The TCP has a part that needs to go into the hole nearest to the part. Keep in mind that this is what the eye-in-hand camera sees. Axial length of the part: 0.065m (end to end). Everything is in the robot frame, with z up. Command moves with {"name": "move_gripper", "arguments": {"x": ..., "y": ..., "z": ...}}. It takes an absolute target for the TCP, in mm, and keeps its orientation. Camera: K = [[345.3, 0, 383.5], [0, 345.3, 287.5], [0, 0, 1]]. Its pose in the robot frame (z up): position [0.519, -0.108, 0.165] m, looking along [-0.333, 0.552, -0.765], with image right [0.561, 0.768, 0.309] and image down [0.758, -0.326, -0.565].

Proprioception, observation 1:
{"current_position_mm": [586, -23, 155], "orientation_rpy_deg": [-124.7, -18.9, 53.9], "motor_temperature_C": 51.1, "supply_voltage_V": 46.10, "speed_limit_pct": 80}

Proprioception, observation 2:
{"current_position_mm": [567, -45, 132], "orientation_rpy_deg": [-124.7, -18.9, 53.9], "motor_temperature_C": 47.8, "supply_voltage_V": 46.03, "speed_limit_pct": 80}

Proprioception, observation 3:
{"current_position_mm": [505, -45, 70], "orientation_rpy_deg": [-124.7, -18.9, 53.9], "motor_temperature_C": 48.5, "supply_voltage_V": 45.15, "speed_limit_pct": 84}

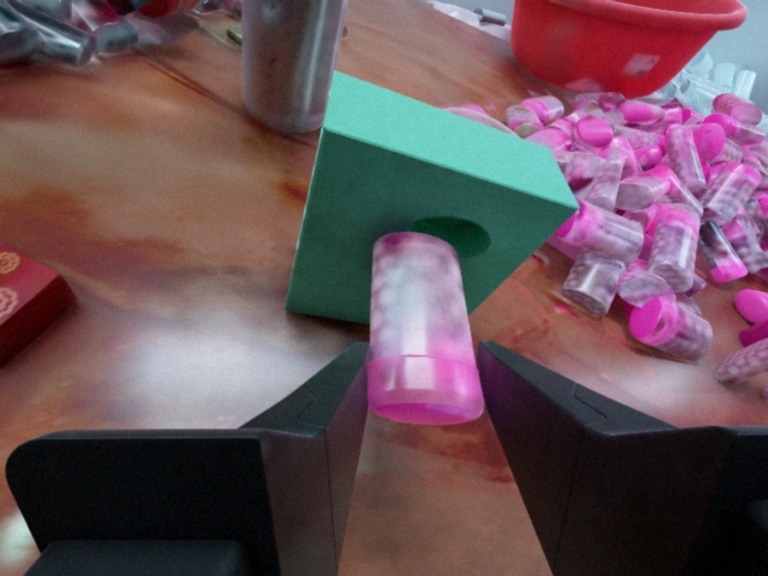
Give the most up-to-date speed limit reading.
84%

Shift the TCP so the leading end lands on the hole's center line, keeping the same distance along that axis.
{"name": "move_gripper", "arguments": {"x": 512, "y": -35, "z": 76}}

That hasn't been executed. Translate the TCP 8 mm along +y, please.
{"name": "move_gripper", "arguments": {"x": 505, "y": -37, "z": 70}}

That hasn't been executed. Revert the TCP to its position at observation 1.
{"name": "move_gripper", "arguments": {"x": 586, "y": -23, "z": 155}}
